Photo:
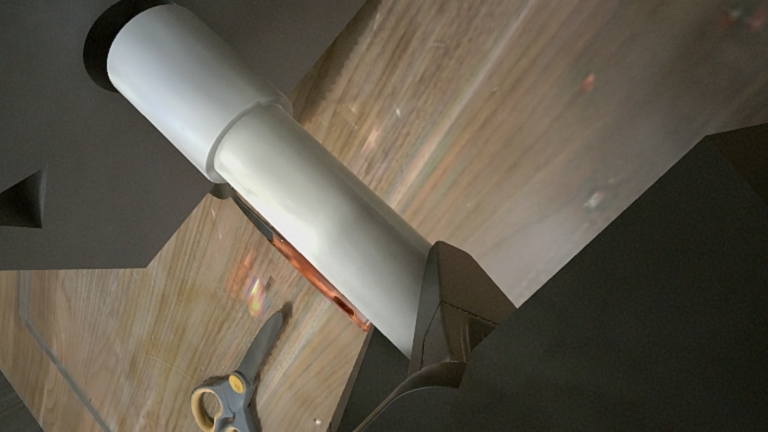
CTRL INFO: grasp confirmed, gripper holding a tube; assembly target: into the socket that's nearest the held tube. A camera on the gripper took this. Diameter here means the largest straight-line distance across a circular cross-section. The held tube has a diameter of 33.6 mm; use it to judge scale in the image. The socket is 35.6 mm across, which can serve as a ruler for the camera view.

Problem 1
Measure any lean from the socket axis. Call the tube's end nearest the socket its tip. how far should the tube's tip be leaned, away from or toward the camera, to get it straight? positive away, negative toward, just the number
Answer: +4°
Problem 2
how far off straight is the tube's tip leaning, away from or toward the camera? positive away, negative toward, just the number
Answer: -4°
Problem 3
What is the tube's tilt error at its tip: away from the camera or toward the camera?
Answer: The tip is off by 4° toward the camera.
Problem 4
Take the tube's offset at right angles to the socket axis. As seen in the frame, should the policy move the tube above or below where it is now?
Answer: Below
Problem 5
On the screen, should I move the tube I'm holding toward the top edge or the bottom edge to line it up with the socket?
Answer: bottom
